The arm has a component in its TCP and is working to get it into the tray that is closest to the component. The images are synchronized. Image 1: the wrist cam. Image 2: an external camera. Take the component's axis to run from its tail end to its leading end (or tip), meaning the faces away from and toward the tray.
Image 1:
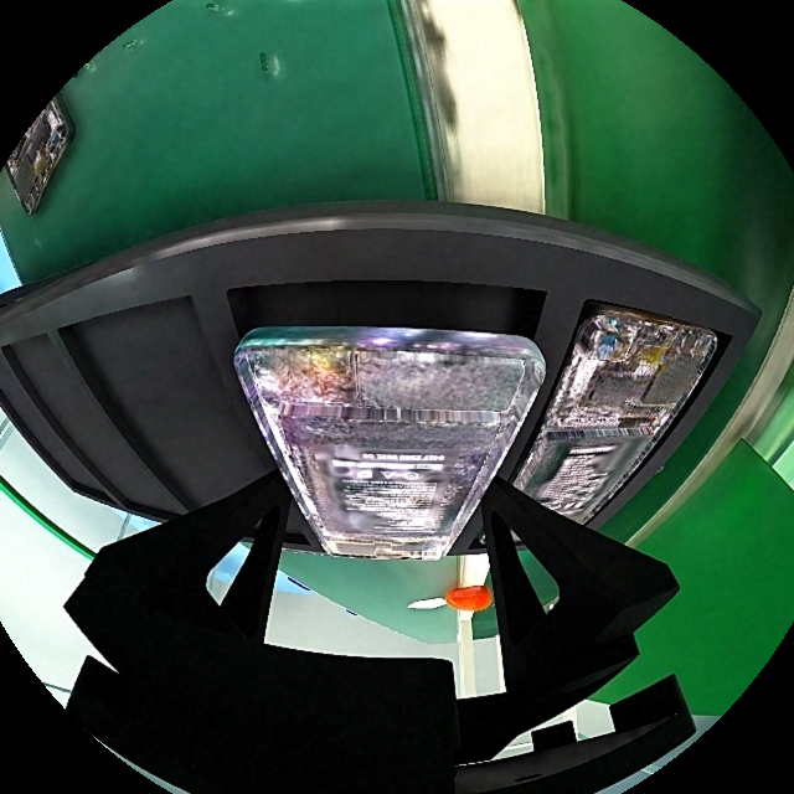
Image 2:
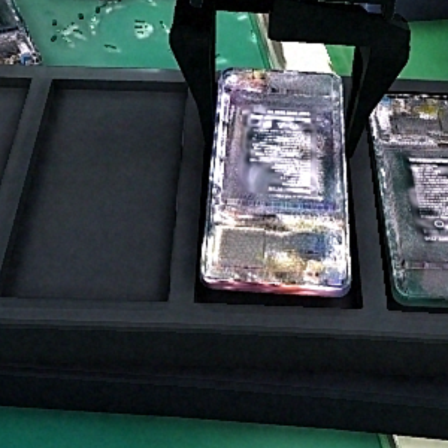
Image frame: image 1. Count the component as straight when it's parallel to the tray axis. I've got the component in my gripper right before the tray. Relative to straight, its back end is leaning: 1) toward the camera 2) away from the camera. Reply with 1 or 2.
2

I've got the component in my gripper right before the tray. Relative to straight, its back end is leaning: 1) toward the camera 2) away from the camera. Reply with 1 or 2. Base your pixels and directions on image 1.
2
